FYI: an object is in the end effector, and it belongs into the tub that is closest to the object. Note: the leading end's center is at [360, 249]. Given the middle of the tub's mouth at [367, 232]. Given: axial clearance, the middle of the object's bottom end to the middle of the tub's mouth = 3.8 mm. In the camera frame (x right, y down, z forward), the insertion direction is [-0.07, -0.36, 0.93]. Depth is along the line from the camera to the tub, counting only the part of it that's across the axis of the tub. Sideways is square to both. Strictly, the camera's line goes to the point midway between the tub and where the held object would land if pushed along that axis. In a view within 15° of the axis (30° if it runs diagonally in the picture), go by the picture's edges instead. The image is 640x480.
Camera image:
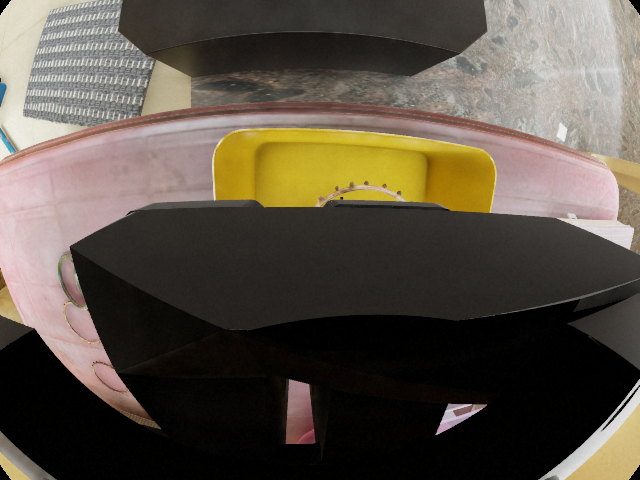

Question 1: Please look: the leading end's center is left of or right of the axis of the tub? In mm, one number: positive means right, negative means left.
-5.9

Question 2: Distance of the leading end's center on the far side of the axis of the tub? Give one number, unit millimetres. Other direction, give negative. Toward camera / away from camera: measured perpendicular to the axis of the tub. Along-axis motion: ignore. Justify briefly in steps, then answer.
Leading end at [360, 249], tub at [367, 232]
Gap along the axis ≈ 3.8 mm
Pushed straight in, it lands at [359, 246]
Its miss has a component of 7.5 px farther from the camera
Scale that way ≈ 2.13 px/mm
Offset = 7.5 / 2.13 = 3.5 mm
Final answer: 3.5

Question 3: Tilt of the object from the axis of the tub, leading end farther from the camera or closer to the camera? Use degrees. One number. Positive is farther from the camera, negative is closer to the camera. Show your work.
If it were straight, the object would be seen about 27° from end-on
It's seen about 28° from end-on
Its rear end leans 28 - 27 = 1° farther from the camera, so its leading end points closer to the camera
Final answer: -1
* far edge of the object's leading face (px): [389, 296]
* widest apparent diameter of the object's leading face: 136 px
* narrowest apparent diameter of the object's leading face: 122 px
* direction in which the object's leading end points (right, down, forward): [-0.07, -0.38, 0.92]
